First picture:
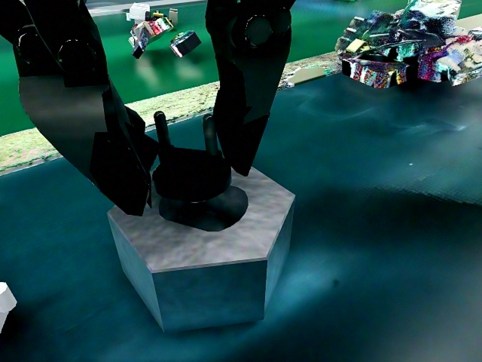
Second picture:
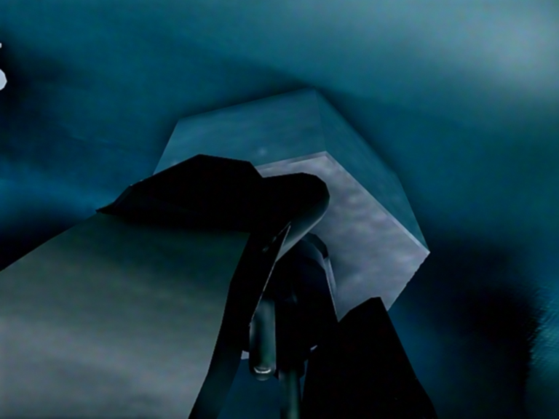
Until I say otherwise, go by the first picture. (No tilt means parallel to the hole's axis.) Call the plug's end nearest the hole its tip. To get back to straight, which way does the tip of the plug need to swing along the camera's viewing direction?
Away from the camera

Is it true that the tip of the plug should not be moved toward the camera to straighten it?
Yes

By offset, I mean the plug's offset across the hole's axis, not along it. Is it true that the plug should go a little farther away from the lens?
No

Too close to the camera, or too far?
Too far.

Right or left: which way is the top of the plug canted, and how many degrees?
Left, 3 degrees

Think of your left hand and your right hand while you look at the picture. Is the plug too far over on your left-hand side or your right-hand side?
It's too far over on the left-hand side.

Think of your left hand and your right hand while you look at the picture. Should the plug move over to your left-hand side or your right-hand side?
It should move over to the right-hand side.
